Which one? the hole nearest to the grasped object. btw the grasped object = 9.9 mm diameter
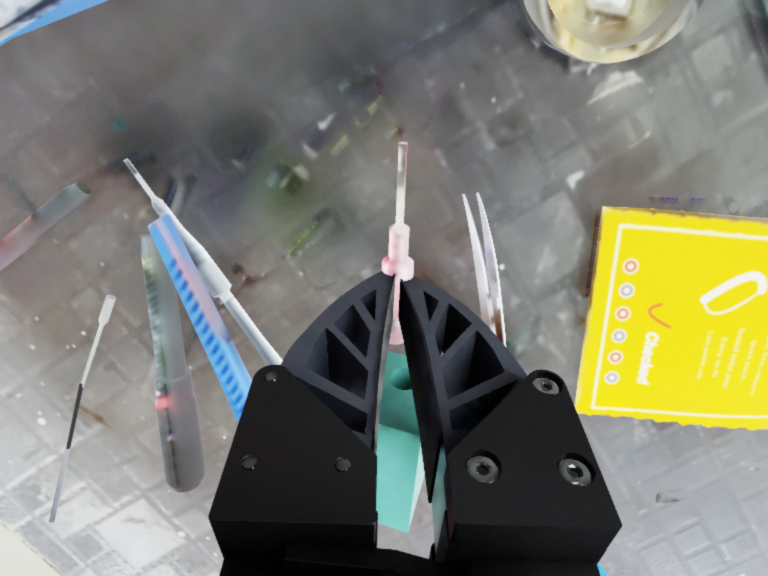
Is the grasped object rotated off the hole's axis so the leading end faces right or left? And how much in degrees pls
1° right
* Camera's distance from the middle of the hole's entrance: 16.9 cm
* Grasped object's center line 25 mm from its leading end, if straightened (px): [399, 273]
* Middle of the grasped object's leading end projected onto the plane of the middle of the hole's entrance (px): [392, 371]
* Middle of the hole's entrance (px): [404, 378]
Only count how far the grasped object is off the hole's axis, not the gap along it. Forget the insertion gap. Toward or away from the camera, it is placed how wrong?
Too far away from the camera
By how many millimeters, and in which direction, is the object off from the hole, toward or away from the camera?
3.0 mm away from the camera
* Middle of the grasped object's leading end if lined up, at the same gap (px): [407, 341]
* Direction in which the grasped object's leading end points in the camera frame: [-0.02, 0.83, 0.55]
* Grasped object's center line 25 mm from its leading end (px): [397, 272]
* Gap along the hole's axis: 17.3 mm
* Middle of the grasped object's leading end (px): [394, 335]
